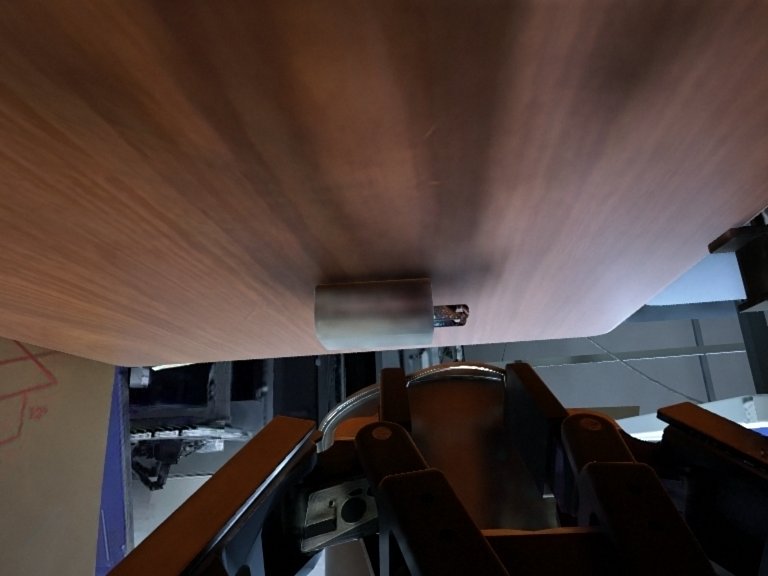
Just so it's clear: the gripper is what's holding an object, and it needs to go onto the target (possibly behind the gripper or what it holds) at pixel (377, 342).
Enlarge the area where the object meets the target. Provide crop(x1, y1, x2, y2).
crop(230, 216, 590, 576)
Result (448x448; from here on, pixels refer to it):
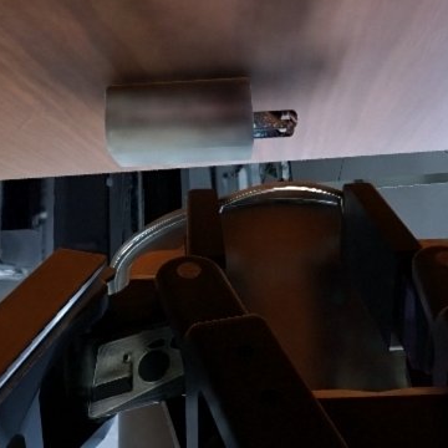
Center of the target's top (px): (183, 157)
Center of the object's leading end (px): (258, 271)
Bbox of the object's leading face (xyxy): [108, 186, 410, 332]
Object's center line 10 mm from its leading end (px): (262, 301)
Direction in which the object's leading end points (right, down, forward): [-0.06, -0.75, 0.66]
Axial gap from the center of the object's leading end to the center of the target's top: 38.7 mm
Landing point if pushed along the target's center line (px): (250, 153)
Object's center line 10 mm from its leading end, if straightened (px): (260, 304)
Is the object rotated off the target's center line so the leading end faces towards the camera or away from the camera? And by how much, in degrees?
24° away
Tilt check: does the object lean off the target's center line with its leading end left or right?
Left
